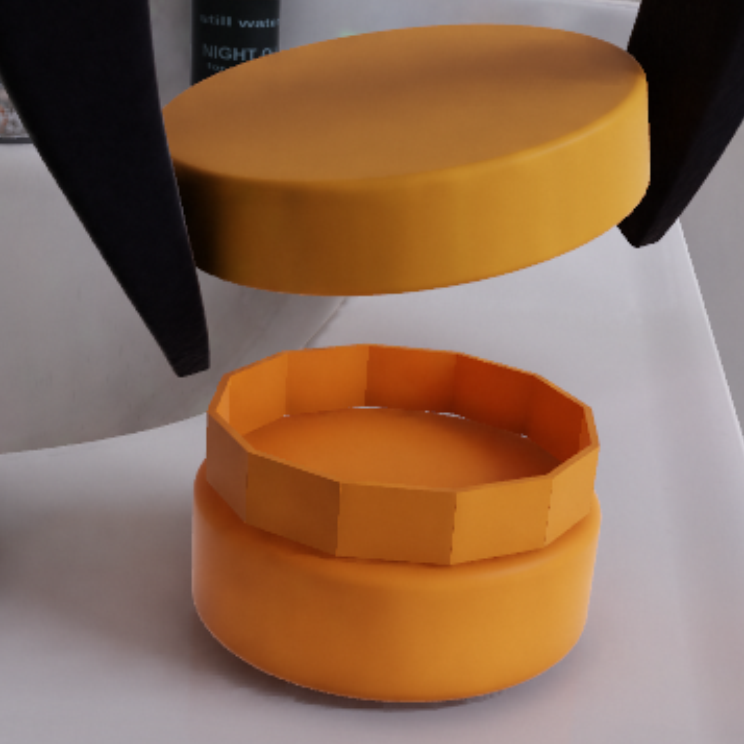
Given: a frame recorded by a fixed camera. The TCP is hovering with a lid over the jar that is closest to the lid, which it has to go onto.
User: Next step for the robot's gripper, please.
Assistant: Tilt the lid's rear end 11 deg to the right and 7 deg away from the viewer, pivoting on its bottom. Move the lid 2 mm to the right and 8 mm away from the viewer. Then push it straight on.
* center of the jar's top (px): (406, 408)
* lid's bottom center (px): (409, 196)
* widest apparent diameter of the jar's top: 392 px
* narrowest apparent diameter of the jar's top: 145 px
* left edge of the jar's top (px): (208, 392)
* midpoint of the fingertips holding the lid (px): (410, 262)
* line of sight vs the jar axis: 68 deg
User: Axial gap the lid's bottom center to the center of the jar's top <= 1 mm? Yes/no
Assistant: no
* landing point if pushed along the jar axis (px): (392, 424)
